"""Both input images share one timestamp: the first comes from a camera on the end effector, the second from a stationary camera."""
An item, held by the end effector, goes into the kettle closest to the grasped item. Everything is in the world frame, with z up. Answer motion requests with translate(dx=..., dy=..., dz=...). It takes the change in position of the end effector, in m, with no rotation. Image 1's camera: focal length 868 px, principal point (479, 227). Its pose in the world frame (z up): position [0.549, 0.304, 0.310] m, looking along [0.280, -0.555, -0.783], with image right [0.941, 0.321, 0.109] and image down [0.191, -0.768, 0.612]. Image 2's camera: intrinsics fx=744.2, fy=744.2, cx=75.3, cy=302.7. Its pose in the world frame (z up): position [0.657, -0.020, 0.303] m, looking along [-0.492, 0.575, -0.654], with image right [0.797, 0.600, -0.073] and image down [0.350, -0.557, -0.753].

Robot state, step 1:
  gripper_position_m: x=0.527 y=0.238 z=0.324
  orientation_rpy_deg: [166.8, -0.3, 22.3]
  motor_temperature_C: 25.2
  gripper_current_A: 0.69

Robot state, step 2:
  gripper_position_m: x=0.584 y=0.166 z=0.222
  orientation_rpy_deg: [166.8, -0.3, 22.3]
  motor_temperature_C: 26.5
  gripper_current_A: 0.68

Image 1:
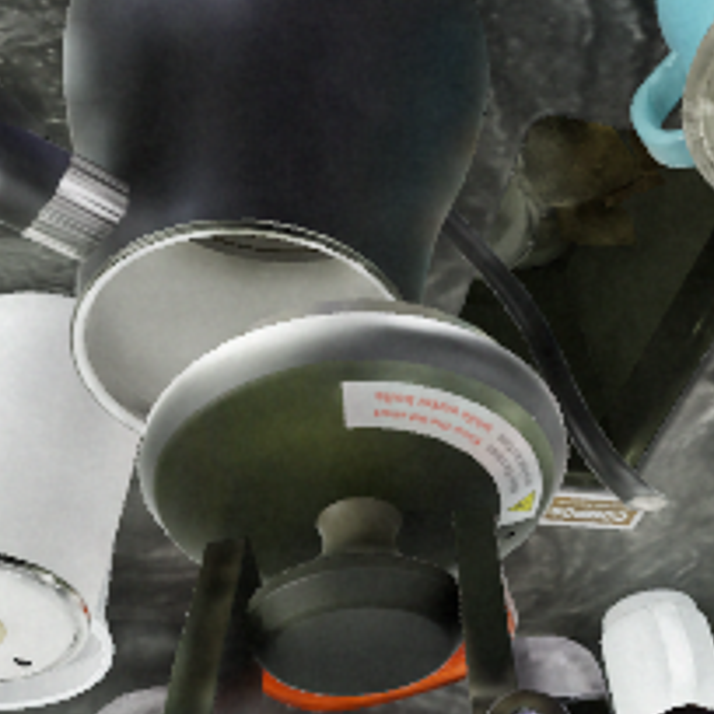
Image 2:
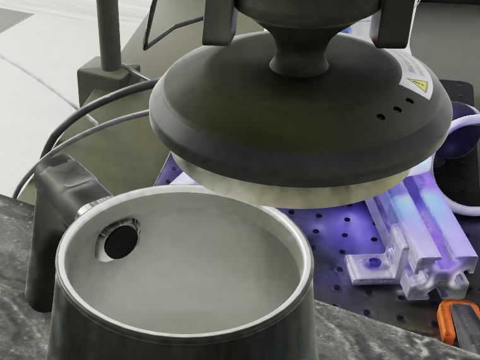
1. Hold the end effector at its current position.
translate(dx=0.000, dy=0.000, dz=0.000)

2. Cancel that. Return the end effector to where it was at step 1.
translate(dx=-0.057, dy=0.072, dz=0.102)
